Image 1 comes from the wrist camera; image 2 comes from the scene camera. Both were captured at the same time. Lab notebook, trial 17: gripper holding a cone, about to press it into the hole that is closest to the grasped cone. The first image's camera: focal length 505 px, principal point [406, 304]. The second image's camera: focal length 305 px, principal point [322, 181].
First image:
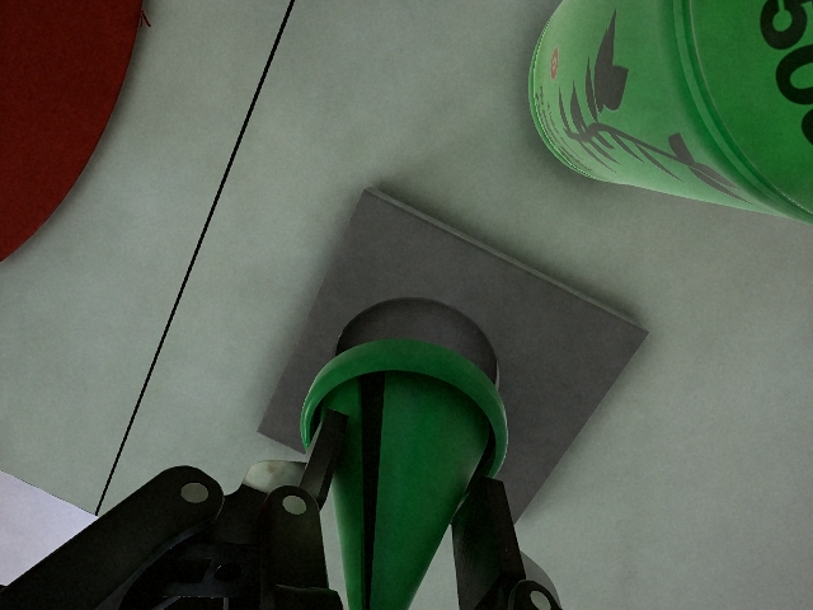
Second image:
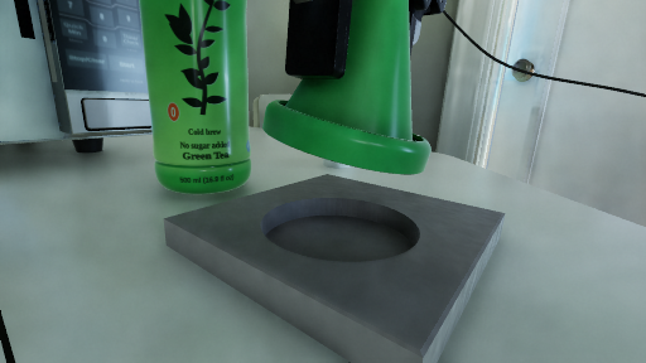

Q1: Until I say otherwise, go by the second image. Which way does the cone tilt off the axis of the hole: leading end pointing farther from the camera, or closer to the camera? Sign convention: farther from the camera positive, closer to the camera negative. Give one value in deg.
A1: 2
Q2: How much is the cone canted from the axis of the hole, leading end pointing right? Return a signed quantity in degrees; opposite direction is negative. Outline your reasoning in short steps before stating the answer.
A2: Leading end at [343, 145]
50 mm back along its center line: [377, 20]
If it were straight, that would be at [350, 17]
The difference has a component of 26.7 px right
At about 2.61 px/mm, that's 26.7 / 2.61 = 10.2 mm
Its tail end leans asin(10.2 / 50) = 12° that way, so its leading end points left
Final answer: -12
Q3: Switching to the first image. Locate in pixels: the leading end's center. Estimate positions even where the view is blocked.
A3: [404, 421]
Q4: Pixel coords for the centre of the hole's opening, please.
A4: [412, 378]
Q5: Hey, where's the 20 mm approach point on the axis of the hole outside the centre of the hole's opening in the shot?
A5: [408, 401]
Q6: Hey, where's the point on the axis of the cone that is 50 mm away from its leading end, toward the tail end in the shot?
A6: [385, 552]
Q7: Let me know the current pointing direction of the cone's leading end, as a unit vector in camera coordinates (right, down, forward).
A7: [0.10, -0.49, 0.87]
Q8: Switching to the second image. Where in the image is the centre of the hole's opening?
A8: [339, 222]
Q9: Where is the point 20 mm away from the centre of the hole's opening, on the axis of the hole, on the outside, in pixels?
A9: [341, 180]
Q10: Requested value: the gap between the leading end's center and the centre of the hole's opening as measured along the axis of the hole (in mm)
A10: 35.2 mm
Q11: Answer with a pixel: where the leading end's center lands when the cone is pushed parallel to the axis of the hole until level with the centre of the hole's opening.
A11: [338, 221]
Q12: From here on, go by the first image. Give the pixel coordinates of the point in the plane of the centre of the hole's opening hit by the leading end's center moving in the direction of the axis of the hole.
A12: [413, 378]
